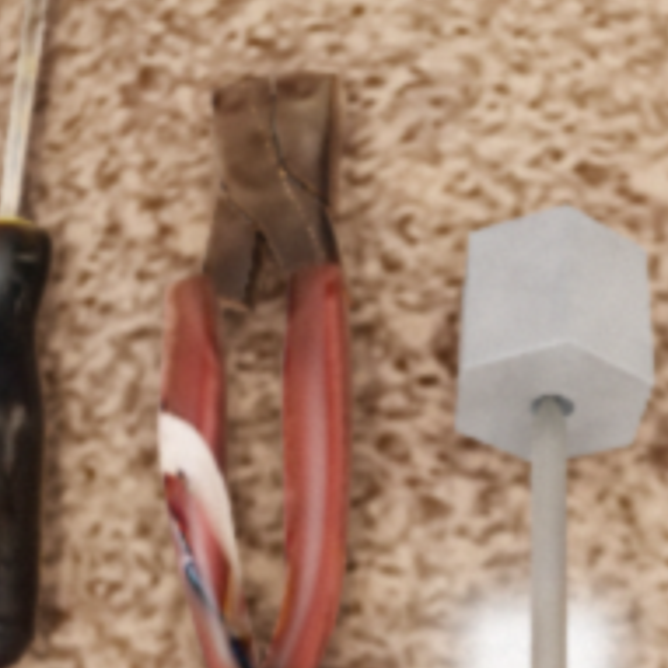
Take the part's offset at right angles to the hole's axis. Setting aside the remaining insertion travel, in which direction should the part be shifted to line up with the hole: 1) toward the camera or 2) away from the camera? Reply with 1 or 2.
2
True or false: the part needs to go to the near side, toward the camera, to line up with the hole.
False
